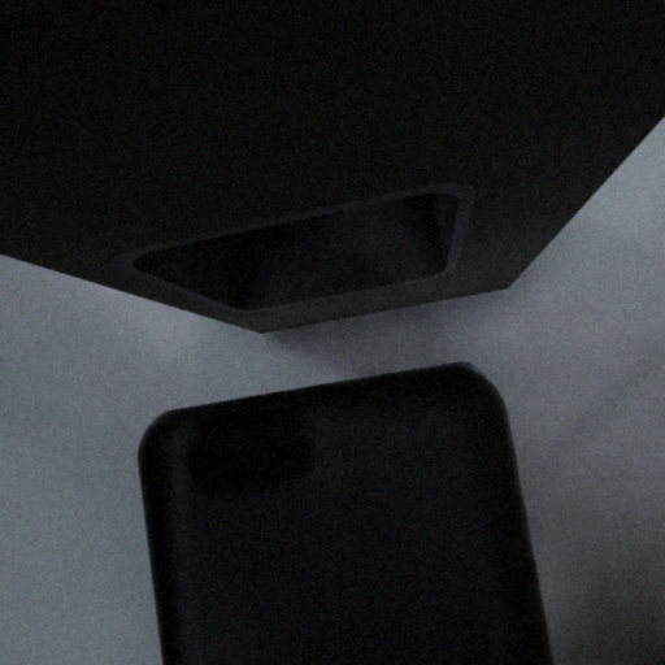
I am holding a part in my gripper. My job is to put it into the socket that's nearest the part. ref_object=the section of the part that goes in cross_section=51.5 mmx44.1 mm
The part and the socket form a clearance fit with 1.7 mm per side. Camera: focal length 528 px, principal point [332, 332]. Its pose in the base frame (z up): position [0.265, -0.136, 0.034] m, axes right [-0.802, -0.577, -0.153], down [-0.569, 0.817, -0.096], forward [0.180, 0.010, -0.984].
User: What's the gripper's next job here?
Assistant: Roll the part 5° clockwise, as seen from its back end. Shift the part 12.9 mm away from the camera. Then guide it straight in.

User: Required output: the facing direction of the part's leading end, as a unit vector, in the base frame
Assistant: [0.71, -0.71, 0.03]

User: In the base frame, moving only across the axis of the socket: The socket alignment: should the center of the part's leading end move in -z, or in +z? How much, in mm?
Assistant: 12.7 mm -z

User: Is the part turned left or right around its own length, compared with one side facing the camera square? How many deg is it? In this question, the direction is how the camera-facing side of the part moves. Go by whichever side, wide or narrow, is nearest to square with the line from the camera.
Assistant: 14° left

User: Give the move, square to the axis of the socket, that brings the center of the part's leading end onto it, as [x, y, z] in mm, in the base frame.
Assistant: [1.7, 1.7, -12.7]
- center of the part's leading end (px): [341, 381]
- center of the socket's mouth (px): [319, 268]
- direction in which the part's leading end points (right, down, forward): [-0.16, -0.98, 0.09]
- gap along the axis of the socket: 21.1 mm
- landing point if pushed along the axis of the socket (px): [319, 248]
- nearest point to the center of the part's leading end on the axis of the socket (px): [337, 384]
